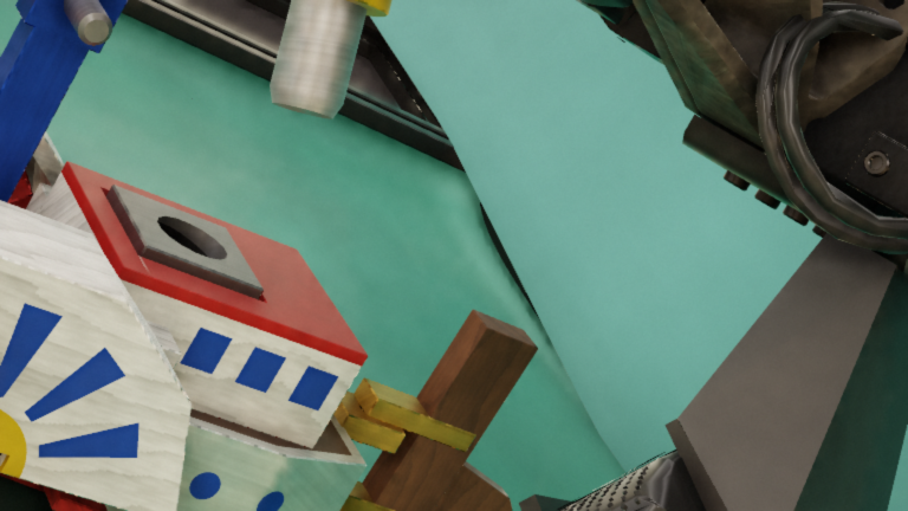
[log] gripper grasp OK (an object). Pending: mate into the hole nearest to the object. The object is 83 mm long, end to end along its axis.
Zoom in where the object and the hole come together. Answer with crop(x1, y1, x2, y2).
crop(20, 0, 450, 430)
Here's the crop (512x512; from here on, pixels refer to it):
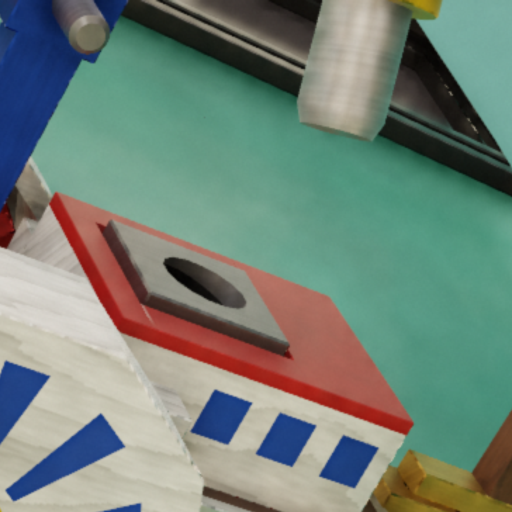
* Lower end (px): (335, 131)
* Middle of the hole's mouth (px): (204, 282)
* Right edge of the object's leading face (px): (375, 142)
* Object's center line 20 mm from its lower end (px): (367, 7)
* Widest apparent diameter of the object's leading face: 82 px
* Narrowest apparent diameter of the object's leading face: 6 px
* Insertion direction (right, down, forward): [-0.50, 0.83, 0.25]
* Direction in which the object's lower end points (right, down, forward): [-0.24, 0.97, -0.03]
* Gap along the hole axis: 32.8 mm
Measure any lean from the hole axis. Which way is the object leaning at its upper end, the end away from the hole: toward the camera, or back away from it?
Back away from it
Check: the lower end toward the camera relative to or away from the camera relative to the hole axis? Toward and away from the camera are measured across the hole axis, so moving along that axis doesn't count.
Toward
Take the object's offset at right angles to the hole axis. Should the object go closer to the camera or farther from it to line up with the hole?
Farther
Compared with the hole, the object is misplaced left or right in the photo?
Right
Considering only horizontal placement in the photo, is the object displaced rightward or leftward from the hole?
It's displaced rightward.
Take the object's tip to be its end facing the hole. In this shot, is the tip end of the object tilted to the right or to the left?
It's tilted to the right.
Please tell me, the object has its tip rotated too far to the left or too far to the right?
Too far to the right.
